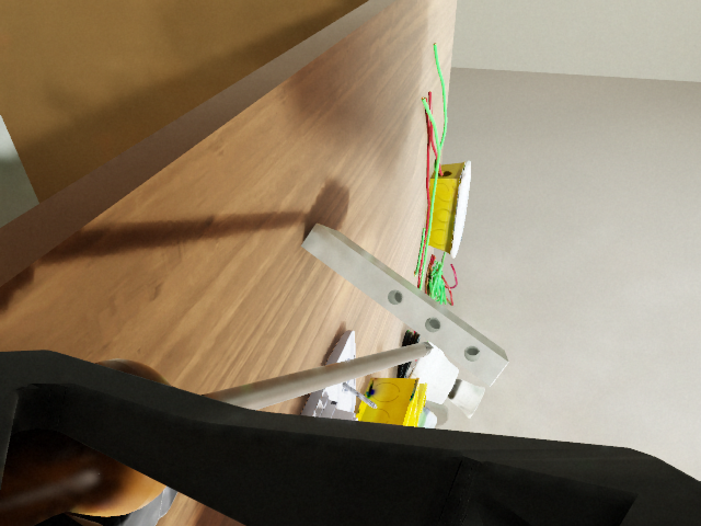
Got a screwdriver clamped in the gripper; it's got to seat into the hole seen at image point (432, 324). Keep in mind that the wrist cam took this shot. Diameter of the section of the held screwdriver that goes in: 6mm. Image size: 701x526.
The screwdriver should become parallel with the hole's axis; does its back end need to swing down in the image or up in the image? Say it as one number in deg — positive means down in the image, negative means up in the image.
1

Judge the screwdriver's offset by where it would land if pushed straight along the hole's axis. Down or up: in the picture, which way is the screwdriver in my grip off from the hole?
down

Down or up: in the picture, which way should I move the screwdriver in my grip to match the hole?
up

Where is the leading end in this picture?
(431, 347)

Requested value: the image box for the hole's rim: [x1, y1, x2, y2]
[425, 317, 440, 332]

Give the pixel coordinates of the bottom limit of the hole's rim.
(432, 332)

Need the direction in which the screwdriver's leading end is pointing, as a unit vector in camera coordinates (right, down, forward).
[0.47, 0.06, 0.88]

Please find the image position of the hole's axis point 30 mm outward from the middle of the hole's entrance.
(425, 330)

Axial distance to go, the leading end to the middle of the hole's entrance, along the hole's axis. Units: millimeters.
Unclear when looking along the axis: probably 4 to 29 mm. A look from the side would help.

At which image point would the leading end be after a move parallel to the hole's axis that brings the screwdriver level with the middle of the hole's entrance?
(433, 344)

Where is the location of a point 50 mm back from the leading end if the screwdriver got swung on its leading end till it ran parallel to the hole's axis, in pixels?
(417, 364)

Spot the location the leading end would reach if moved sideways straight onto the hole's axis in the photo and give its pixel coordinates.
(430, 326)

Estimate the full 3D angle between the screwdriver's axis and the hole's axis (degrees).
13 degrees
